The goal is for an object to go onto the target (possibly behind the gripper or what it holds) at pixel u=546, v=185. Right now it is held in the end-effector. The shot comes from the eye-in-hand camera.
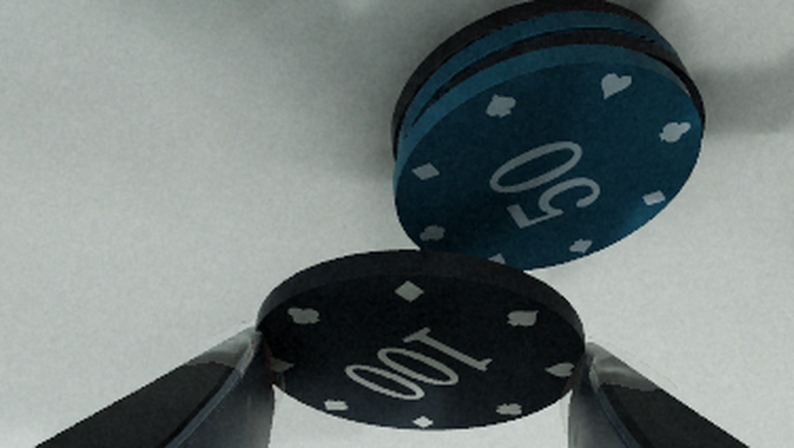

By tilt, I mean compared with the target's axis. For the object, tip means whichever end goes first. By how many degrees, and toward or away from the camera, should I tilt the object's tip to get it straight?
2.5 degrees, toward the camera.
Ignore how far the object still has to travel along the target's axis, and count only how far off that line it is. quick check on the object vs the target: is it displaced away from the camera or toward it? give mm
away from the camera, 2.2 mm
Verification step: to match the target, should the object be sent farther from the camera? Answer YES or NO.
NO
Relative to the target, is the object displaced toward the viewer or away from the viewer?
Away from the viewer
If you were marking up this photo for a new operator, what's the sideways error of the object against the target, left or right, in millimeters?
Left, 19.6 mm
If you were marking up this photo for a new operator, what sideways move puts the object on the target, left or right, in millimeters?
Right, 19.6 mm
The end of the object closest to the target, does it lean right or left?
It leans right.
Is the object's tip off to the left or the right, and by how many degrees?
The right, 9.9°
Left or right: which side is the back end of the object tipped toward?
Left
